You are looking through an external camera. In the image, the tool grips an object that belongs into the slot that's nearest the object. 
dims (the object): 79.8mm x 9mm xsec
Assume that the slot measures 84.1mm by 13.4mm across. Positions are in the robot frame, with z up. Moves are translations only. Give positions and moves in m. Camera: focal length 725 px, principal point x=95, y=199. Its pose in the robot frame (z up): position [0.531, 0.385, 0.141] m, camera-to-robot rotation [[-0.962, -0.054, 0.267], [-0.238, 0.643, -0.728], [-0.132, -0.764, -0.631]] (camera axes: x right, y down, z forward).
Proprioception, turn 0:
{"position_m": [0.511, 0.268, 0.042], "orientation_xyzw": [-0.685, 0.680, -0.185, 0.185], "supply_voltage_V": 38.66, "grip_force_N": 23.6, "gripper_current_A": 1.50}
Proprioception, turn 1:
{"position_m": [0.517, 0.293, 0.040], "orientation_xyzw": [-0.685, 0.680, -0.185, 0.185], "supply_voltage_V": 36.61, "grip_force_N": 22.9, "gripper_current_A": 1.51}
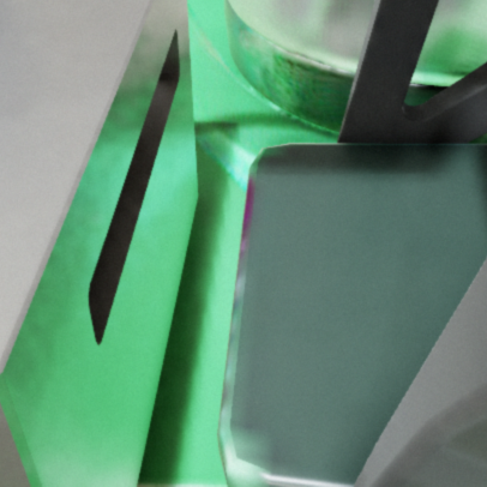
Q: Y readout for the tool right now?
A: 0.293
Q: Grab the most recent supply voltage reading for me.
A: 36.61 V
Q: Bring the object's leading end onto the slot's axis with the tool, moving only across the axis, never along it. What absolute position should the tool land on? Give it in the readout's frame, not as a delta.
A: [0.517, 0.276, 0.056]
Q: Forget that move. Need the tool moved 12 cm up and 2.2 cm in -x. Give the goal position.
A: [0.495, 0.293, 0.160]
